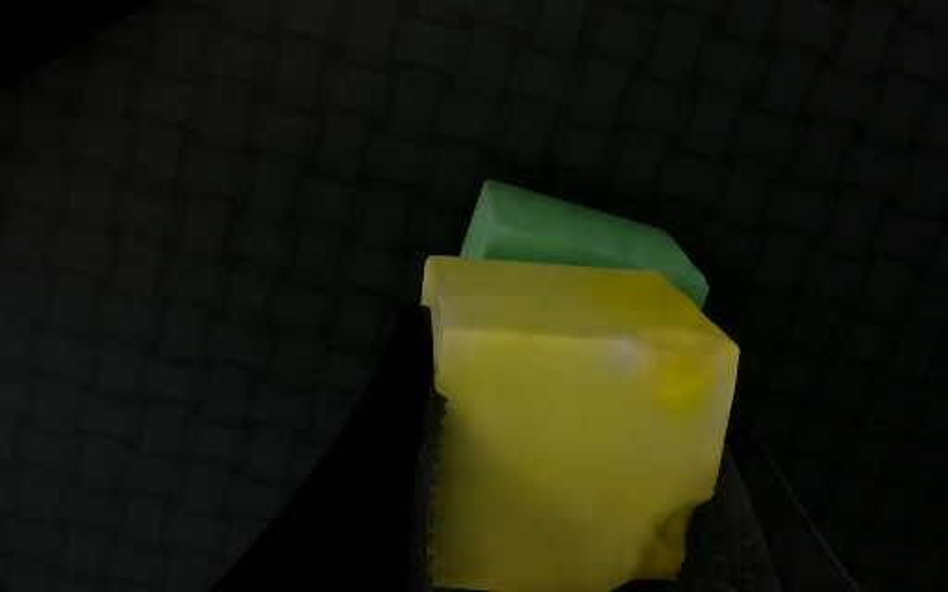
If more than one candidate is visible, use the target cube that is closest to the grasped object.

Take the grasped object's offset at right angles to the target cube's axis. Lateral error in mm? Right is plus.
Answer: -5.7 mm
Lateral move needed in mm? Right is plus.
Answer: 5.7 mm
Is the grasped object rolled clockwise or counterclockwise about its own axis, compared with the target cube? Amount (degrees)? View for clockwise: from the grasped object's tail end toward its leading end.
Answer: counterclockwise, 12 degrees
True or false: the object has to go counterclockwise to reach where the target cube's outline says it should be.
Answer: False.
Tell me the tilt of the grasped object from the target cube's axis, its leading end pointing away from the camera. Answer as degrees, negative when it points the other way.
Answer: 1
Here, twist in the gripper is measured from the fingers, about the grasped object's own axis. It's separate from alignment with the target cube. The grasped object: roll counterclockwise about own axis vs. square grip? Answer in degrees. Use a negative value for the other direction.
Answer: 11
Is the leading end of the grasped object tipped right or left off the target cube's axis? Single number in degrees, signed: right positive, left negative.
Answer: -5
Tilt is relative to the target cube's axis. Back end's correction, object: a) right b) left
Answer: b
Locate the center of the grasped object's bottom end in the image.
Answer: [532, 368]
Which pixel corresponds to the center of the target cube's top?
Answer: [568, 355]
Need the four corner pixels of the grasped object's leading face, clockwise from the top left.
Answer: [425, 252], [663, 270], [632, 476], [407, 464]
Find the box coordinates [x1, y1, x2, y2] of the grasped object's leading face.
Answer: [407, 252, 663, 476]
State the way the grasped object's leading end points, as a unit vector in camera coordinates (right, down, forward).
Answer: [-0.08, -0.28, 0.96]
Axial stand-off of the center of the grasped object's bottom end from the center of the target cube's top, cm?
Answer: 0.40 cm
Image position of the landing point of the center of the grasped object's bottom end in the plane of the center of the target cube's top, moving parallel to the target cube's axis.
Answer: [531, 358]
